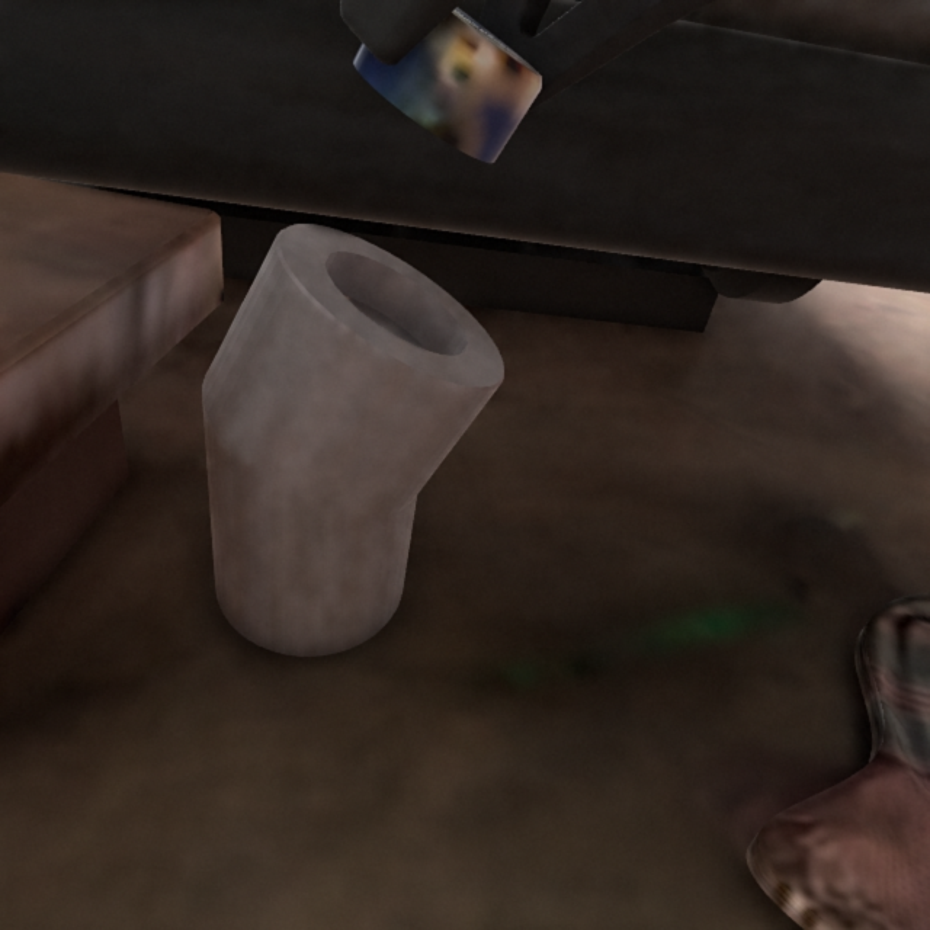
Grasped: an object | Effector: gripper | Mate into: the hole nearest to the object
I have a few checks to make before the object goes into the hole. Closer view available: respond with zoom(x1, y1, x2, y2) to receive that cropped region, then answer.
zoom(30, 0, 610, 580)
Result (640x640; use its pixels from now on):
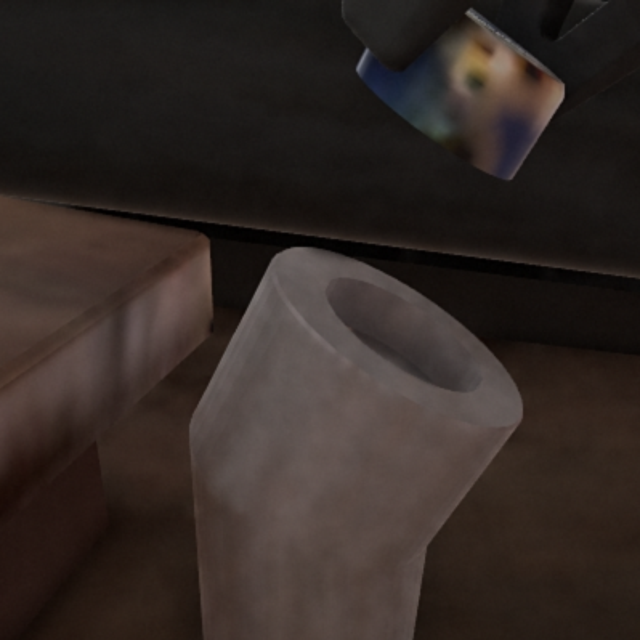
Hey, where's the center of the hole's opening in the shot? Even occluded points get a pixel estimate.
(407, 333)
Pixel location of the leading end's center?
(437, 123)
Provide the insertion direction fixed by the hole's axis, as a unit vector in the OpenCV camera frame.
[-0.55, 0.71, 0.45]
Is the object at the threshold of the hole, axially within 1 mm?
No
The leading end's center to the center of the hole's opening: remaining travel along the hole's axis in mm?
29.3 mm
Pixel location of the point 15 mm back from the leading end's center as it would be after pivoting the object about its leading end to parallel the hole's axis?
(488, 34)
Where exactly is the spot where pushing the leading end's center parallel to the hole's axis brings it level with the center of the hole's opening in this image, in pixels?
(352, 273)
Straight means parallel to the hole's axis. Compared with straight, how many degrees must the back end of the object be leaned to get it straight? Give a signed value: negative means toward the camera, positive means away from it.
+2.0°
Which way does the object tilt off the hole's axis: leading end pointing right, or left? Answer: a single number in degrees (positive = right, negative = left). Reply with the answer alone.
0.0
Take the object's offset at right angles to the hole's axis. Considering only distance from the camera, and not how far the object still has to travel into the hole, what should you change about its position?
Move it closer to the camera
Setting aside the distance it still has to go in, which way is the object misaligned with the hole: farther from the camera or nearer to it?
Farther
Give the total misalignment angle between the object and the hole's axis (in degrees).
2.0°
